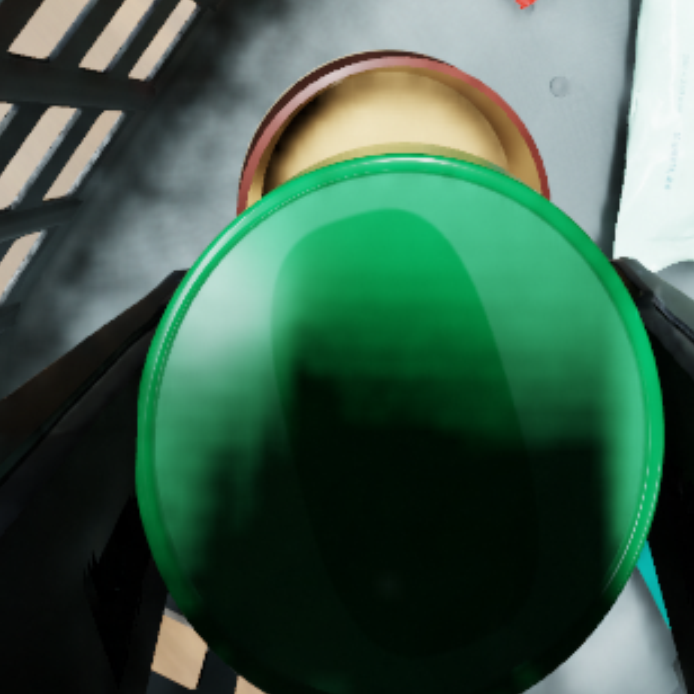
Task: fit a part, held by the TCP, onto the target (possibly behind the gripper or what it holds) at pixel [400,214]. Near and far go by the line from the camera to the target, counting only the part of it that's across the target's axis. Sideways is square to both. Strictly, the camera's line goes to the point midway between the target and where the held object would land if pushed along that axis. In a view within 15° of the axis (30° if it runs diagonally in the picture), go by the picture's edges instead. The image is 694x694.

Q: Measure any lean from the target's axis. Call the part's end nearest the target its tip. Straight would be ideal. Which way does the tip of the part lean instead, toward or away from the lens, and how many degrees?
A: Away from the lens, 3°
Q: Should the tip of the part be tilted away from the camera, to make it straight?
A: No
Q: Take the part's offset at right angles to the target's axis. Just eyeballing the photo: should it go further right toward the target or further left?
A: It should go further right.
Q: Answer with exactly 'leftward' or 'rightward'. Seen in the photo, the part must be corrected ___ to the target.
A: rightward
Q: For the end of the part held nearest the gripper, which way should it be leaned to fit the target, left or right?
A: right
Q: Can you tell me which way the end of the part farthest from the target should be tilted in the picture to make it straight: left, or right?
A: Right
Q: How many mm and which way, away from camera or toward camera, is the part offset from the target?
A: 18 mm away from the camera.
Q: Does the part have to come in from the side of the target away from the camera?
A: Yes
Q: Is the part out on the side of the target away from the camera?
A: Yes
